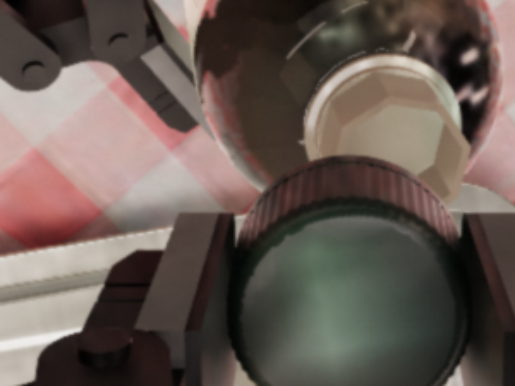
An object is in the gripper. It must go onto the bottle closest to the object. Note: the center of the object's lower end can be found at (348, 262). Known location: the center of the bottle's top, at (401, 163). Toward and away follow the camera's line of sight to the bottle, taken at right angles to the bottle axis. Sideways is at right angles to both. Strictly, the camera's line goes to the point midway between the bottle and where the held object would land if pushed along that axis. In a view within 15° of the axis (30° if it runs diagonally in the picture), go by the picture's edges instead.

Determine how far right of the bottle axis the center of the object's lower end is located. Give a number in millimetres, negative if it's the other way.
-13.0
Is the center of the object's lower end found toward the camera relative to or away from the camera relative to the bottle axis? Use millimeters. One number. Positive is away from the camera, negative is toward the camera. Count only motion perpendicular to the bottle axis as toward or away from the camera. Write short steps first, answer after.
Leading end at (348, 262), bottle at (401, 163)
Gap along the axis ≈ 45.5 mm
Pushed straight on, it lands at (303, 136)
Its miss has a component of 65.2 px toward the camera
Scale that way ≈ 5.47 px/mm
Offset = 65.2 / 5.47 = 11.9 mm
Answer: -11.9
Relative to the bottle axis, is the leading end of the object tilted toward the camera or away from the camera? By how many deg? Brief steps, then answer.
Leading end at (348, 262)
10 mm back along its center line: (349, 293)
If it were straight, that would be at (362, 299)
The difference has a component of 9.5 px toward the camera
At about 7.14 px/mm, that's 9.5 / 7.14 = 1.3 mm
Its tail end leans asin(1.3 / 10) = 7° that way, so its leading end points away from the camera
Answer: away, 7°
